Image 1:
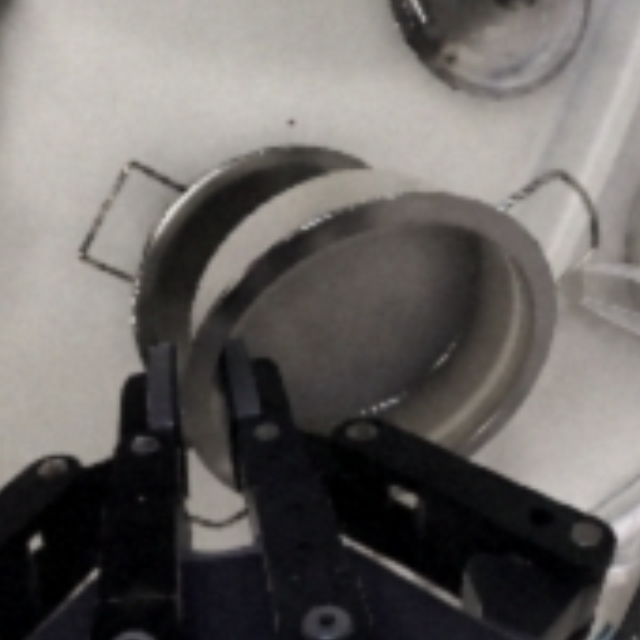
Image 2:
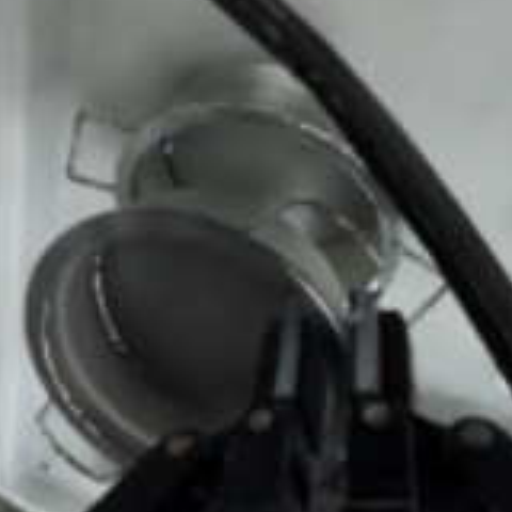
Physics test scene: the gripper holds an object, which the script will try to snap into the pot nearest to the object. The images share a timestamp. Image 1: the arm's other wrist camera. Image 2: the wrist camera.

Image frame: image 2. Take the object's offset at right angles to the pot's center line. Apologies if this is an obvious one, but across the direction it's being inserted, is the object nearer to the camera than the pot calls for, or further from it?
further

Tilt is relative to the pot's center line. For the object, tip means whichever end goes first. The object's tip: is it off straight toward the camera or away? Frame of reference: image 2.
Away, by 16.4°.

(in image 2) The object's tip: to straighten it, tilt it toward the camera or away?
Toward, by 16.4°.

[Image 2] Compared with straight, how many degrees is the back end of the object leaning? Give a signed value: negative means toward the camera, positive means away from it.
-16.4°

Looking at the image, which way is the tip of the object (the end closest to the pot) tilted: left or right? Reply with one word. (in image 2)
right

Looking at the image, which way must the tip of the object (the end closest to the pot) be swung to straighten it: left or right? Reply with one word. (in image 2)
left
